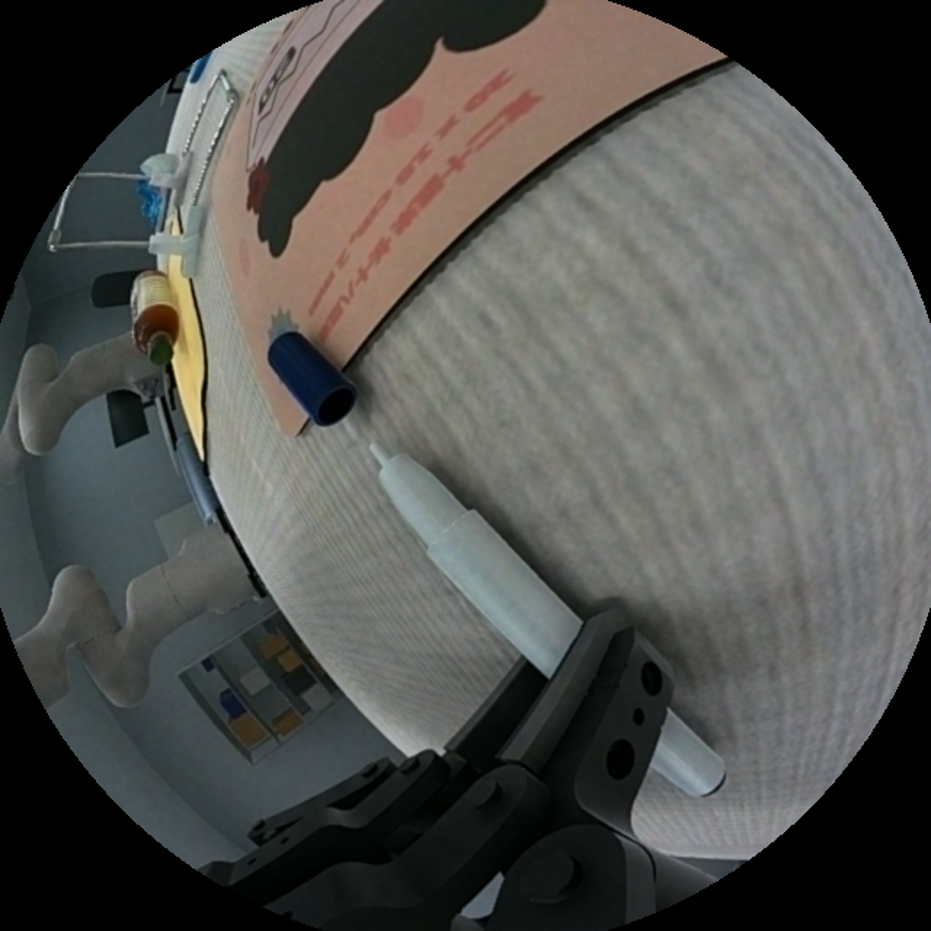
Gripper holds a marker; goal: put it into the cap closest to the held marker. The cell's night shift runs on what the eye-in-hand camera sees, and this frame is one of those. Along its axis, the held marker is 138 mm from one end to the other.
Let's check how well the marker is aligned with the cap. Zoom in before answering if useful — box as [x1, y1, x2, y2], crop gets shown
[240, 320, 520, 600]
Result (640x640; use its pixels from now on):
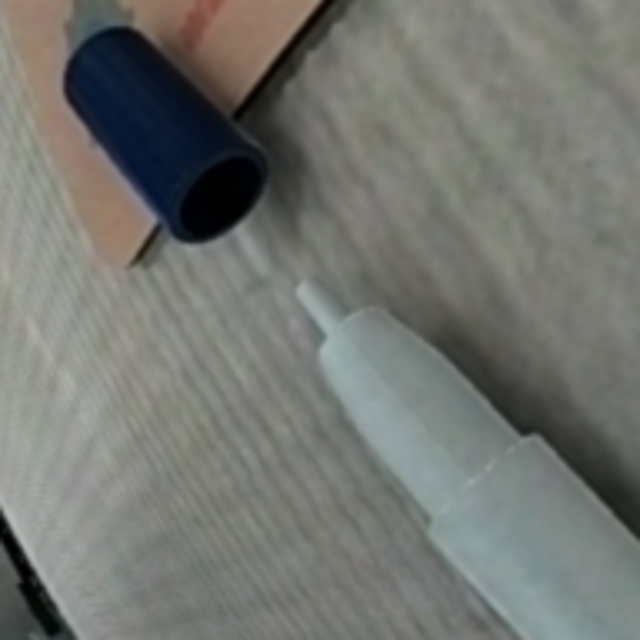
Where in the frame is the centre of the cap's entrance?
(220, 196)
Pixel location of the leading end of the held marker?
(307, 285)
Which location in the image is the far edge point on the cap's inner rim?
(238, 216)
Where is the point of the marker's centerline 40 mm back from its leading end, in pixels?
(582, 591)
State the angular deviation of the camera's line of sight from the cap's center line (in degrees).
54°
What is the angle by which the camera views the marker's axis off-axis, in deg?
65°
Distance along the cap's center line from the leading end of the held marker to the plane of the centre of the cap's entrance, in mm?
19.4 mm
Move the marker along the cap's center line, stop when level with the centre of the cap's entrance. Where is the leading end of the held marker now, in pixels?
(203, 174)
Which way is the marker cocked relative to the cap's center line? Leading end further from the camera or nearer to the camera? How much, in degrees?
Nearer, 1°
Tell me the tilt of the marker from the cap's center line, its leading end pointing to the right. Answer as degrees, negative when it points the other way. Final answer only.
3
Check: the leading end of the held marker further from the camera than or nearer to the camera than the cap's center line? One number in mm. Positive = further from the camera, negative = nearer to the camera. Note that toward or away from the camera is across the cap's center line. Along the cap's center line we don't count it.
-5.5
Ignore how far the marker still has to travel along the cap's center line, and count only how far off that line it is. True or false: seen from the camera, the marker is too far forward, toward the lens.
True
